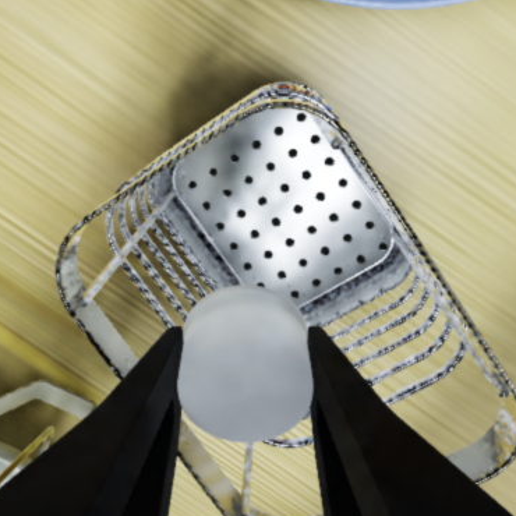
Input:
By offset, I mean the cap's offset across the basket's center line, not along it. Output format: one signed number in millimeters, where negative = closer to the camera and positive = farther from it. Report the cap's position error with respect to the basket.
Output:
4.4

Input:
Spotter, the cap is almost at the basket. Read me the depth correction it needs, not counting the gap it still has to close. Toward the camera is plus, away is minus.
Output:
+4.4 mm

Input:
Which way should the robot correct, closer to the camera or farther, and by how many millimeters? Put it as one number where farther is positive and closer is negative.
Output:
-4.4 mm

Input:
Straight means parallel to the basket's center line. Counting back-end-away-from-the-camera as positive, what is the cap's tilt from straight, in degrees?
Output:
9 degrees

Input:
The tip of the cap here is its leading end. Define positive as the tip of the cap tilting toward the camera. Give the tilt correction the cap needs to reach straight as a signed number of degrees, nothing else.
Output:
-9

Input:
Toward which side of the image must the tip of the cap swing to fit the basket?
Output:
Right

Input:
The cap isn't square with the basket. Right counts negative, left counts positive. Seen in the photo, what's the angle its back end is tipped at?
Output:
-4°

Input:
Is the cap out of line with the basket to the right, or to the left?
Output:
left
